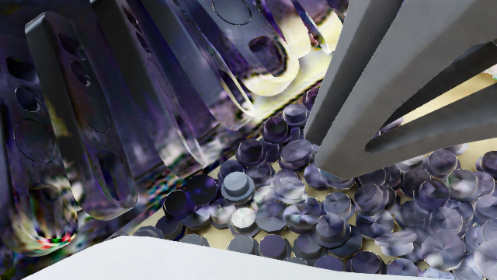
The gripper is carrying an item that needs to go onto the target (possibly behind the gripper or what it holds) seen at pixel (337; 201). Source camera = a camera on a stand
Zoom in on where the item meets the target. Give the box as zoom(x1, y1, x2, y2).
zoom(280, 140, 380, 240)
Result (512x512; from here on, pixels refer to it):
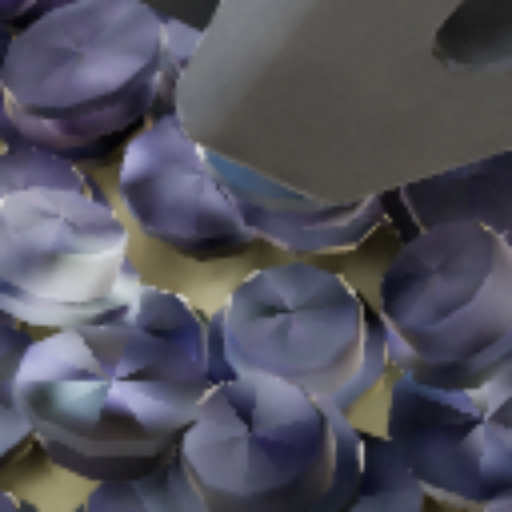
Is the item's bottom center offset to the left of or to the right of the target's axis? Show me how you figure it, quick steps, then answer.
Bottom at (297, 135), target at (292, 312)
Gap along the axis ≈ 18.4 mm
Pushed straight on, it lands at (313, 305)
Its miss has a component of 21.7 px to the right
Scale that way ≈ 14.45 px/mm
Offset = 21.7 / 14.45 = 1.5 mm
Answer: right
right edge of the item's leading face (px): (400, 129)
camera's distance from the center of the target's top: 18.1 cm
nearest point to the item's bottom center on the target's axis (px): (274, 142)
